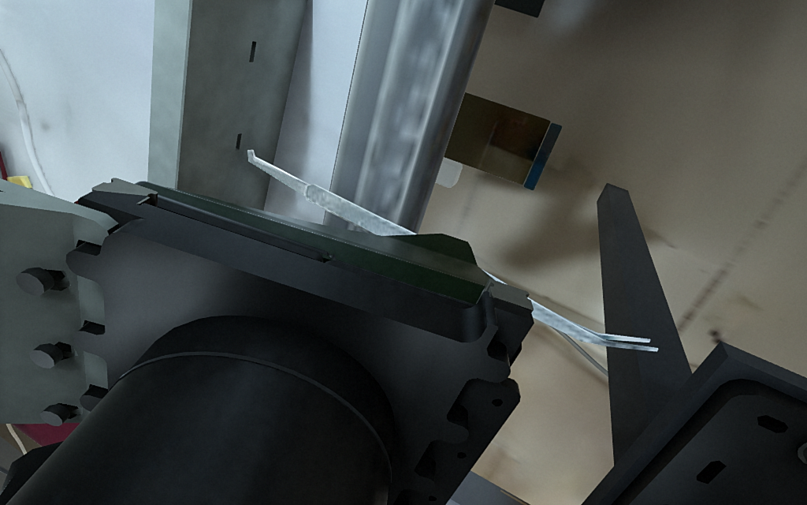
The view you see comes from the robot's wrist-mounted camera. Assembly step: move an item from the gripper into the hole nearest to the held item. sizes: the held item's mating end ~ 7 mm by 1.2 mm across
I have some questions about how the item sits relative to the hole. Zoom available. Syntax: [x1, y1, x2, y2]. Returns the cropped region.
[190, 90, 290, 190]
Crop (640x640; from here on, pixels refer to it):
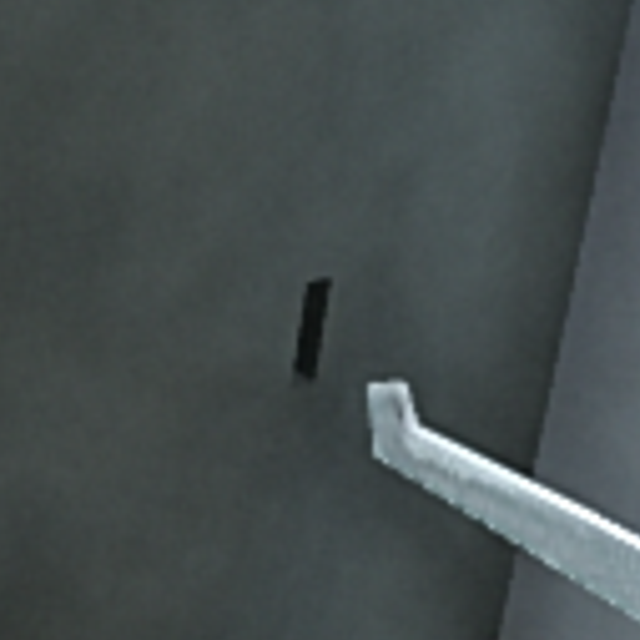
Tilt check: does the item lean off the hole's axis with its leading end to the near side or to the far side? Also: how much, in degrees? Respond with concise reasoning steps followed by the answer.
If it were straight, the item would be seen about 56° from end-on
It's seen about 56° from end-on
Its tail end leans 56 - 56 = 0°
=> 0°
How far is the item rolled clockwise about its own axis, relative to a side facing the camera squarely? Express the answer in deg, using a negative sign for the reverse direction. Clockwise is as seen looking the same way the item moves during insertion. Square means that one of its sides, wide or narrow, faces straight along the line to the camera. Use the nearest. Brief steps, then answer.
Across its leading end, its midline runs from (363, 445) to (373, 374)
Square to the camera, that would run from (351, 445) to (385, 375)
So it's rolled about 28° counterclockwise
=> -28
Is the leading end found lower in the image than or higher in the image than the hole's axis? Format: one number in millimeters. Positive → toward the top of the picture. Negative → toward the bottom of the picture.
-2.9
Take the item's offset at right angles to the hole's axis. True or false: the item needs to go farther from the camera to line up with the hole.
False
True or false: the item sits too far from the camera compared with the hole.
True
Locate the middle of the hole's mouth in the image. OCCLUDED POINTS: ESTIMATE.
(310, 333)
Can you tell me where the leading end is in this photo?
(368, 410)
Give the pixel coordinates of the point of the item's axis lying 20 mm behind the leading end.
(586, 524)
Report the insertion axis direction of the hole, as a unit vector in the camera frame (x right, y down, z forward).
[-0.85, -0.49, 0.18]
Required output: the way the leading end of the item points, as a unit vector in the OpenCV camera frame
[-0.87, -0.46, 0.17]
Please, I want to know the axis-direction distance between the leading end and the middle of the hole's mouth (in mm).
2.3 mm
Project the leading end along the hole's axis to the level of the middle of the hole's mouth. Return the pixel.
(344, 397)
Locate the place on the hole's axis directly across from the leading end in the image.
(335, 346)
